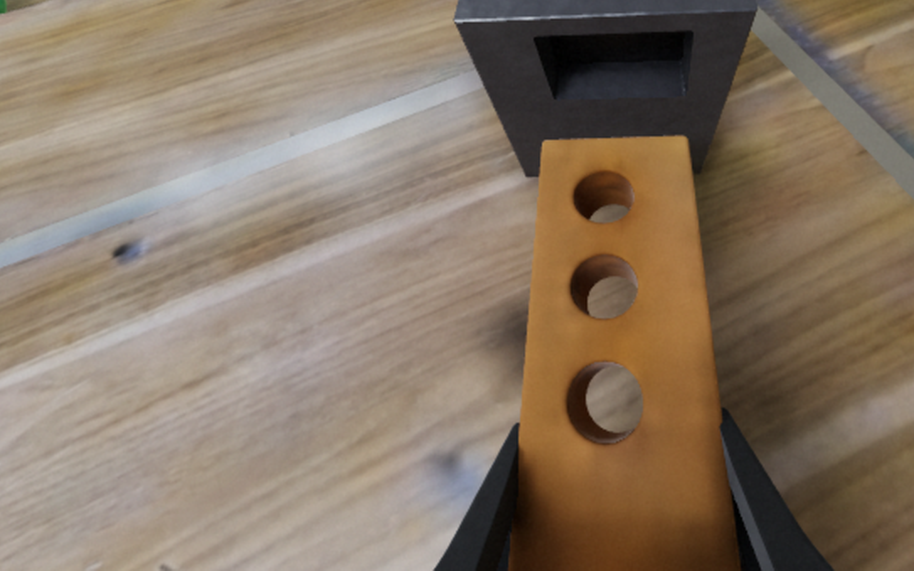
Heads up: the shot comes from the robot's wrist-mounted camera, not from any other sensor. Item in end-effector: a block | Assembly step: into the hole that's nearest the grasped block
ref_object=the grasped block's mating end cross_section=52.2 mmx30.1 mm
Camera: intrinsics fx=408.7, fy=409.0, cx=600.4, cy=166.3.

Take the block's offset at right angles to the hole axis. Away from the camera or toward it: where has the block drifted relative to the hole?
Away from it
